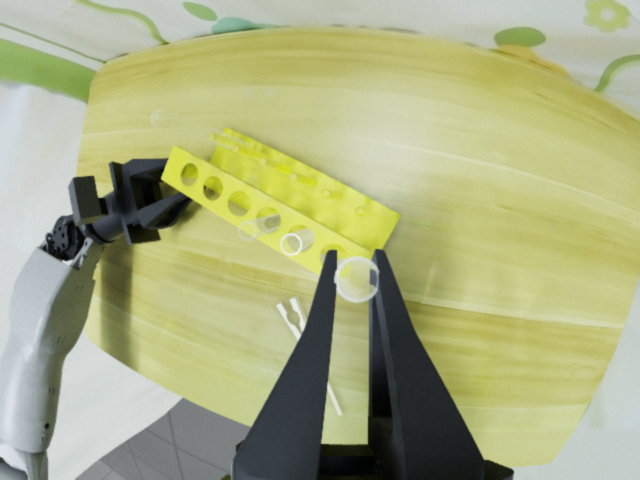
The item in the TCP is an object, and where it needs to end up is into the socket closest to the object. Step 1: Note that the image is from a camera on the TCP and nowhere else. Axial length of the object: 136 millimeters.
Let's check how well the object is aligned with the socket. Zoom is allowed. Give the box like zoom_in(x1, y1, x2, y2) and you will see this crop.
zoom_in(290, 210, 390, 310)
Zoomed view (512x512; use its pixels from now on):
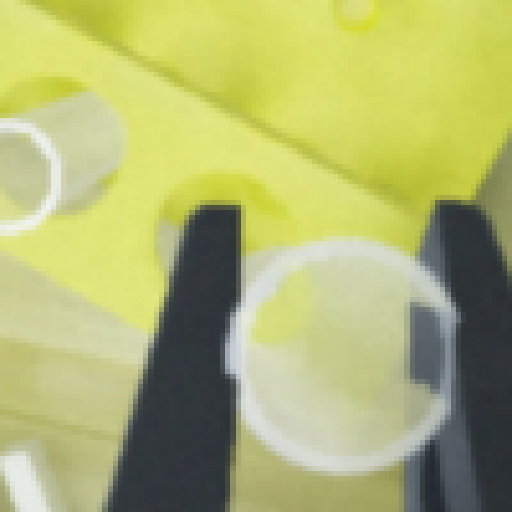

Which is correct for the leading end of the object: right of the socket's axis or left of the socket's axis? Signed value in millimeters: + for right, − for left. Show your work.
Leading end at [267, 296], socket at [223, 245]
Gap along the axis ≈ 8.4 mm
Pushed straight in, it lands at [274, 285]
Its miss has a component of 50.9 px right
Scale that way ≈ 6.22 px/mm
Offset = 50.9 / 6.22 = 8.2 mm
Answer: 8.2

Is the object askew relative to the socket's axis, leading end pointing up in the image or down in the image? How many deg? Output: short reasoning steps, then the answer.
Leading end at [267, 296]
50 mm back along its center line: [282, 307]
If it were straight, that would be at [210, 386]
The difference has a component of 78.3 px up in the image
At about 8.03 px/mm, that's 78.3 / 8.03 = 9.8 mm
Its tail end leans asin(9.8 / 50) = 11° that way, so its leading end points down in the image
Answer: 11° down

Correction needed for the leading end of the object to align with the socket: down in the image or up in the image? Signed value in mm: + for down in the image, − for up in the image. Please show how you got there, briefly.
Leading end at [267, 296], socket at [223, 245]
Gap along the axis ≈ 8.4 mm
Pushed straight in, it lands at [274, 285]
Its miss has a component of 38.3 px down in the image
Scale that way ≈ 6.16 px/mm
Offset = 38.3 / 6.16 = 6.2 mm
Answer: -6.2

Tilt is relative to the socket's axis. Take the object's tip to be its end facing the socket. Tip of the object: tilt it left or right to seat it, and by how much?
Right by 10°

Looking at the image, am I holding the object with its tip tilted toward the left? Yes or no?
Yes

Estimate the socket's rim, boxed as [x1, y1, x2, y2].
[153, 173, 295, 315]

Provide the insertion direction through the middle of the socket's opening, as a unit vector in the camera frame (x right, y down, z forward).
[0.21, -0.12, 0.97]
